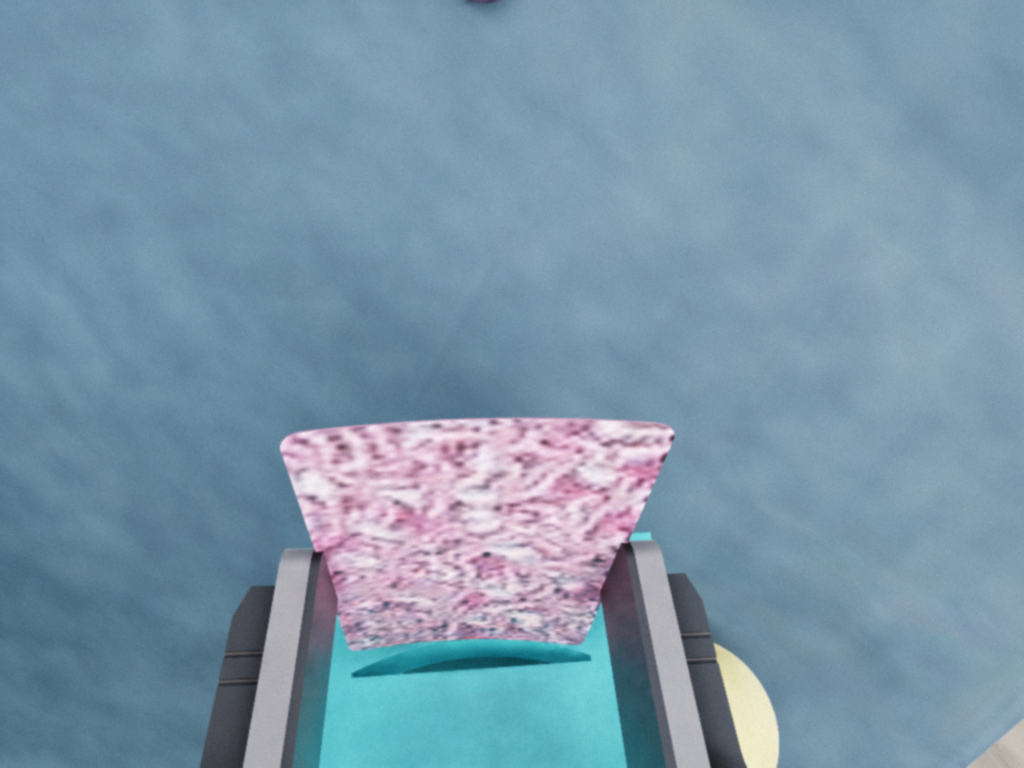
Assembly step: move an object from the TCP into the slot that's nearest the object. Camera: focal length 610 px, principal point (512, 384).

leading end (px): (468, 643)
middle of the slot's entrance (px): (471, 654)
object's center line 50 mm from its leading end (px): (475, 544)
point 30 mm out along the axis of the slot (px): (459, 607)
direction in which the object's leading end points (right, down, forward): [-0.08, 0.67, 0.74]

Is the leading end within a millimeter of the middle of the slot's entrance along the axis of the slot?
no
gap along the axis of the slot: 9.0 mm
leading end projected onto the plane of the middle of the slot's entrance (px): (471, 656)

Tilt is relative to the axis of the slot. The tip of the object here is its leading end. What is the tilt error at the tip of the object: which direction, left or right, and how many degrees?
Left, 6°

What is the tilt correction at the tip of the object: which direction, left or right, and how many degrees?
Right, 6°

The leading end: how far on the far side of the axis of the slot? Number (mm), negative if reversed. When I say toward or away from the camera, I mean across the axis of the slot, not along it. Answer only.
-0.4
